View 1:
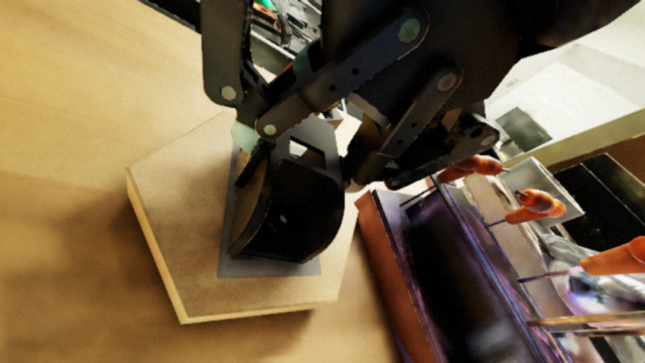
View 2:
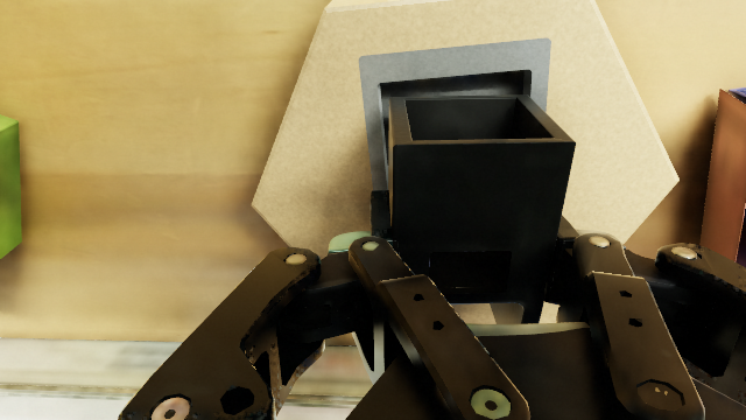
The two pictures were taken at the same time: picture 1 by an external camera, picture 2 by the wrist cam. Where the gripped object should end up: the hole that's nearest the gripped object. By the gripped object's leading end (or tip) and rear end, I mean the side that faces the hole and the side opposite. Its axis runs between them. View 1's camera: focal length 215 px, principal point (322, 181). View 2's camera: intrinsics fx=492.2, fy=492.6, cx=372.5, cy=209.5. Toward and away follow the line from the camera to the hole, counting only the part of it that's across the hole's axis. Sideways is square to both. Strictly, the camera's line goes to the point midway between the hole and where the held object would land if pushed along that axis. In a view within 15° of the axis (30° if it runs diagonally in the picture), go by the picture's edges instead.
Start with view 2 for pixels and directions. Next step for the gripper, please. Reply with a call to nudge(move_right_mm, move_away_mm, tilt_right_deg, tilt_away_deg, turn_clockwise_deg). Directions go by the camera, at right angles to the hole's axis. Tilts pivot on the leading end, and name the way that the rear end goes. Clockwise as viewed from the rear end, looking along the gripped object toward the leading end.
nudge(2.5, -3.2, -4, 0, -5)
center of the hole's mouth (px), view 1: (274, 194)
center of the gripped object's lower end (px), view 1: (273, 196)
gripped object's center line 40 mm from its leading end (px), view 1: (307, 160)
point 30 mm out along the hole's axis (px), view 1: (295, 169)
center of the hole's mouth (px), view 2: (455, 194)
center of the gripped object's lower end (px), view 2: (450, 207)
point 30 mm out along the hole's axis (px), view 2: (463, 239)
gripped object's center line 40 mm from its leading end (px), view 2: (470, 273)
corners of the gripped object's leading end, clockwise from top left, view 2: (389, 95), (529, 94), (499, 296), (387, 297)
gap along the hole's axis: 3.2 mm
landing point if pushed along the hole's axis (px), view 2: (450, 202)
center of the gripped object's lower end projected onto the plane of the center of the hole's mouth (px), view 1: (271, 198)
